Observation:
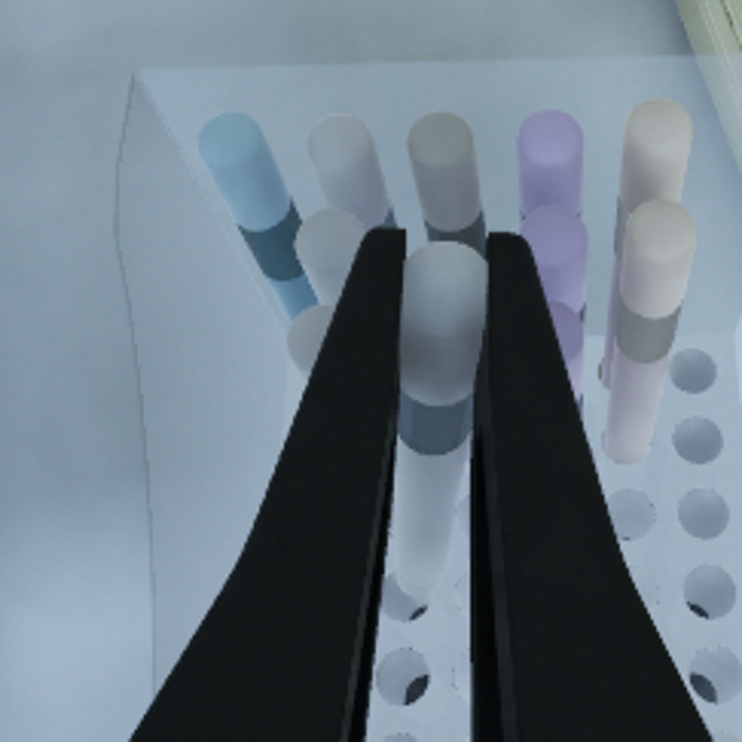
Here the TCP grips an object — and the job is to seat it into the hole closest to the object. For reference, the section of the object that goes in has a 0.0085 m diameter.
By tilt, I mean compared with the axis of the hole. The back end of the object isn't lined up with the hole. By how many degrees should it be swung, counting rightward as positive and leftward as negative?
-7.1°
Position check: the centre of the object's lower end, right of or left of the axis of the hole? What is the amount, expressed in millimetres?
Right, 3 mm
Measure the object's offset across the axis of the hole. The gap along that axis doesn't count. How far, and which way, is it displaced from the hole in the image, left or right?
3 mm right
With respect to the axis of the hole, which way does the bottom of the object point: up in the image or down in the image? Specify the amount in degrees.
Up, 0.5°
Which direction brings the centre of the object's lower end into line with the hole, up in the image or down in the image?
Down
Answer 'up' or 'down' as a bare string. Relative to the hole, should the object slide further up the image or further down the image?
down
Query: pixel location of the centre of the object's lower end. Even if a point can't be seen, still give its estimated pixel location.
[419, 574]
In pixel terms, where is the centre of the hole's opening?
[405, 593]
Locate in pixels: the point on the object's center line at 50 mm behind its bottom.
[425, 513]
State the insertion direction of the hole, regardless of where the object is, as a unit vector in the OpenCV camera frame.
[0.04, 0.48, 0.88]
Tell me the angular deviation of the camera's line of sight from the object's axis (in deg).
9.6°
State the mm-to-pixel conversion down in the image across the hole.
5.8
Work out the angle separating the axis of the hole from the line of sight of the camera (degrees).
11.7°
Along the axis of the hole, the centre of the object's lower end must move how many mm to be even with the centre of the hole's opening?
Hard to tell from nearly end-on: about 0 to 22 mm. A look from the side would settle it.
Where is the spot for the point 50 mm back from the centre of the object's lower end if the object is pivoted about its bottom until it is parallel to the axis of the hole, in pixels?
[382, 510]
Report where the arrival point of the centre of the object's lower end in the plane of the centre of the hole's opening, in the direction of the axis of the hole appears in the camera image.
[420, 576]
